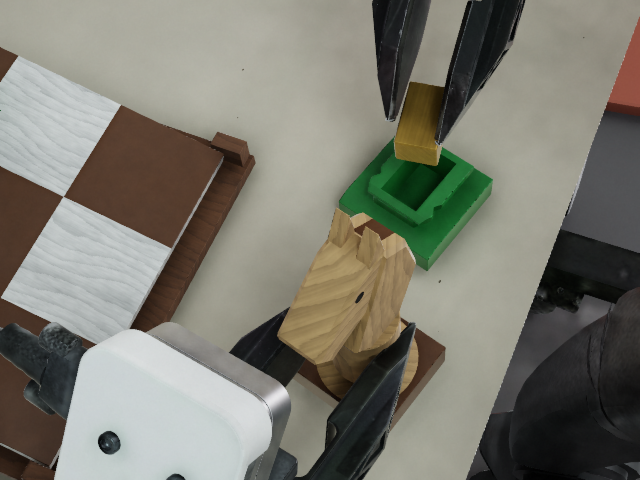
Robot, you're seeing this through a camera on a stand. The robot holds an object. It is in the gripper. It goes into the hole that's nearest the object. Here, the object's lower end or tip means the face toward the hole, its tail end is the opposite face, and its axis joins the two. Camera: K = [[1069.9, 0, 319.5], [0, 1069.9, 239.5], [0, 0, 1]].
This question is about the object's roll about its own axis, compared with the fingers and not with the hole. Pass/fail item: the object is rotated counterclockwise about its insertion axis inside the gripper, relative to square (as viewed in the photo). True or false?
True
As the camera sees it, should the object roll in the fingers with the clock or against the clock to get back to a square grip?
with the clock
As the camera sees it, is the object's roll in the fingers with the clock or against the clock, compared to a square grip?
against the clock
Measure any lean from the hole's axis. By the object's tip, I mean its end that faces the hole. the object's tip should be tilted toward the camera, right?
yes
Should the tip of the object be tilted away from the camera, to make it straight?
No
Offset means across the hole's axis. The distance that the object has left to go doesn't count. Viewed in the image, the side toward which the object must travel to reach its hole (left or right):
Left
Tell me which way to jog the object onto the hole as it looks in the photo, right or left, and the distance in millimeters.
Left, 1.6 millimeters
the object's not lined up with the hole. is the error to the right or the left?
to the right
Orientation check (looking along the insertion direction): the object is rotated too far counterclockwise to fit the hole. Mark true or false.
True
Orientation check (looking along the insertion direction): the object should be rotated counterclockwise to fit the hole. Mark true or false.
False
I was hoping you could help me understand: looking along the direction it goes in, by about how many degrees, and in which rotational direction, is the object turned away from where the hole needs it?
23° counterclockwise
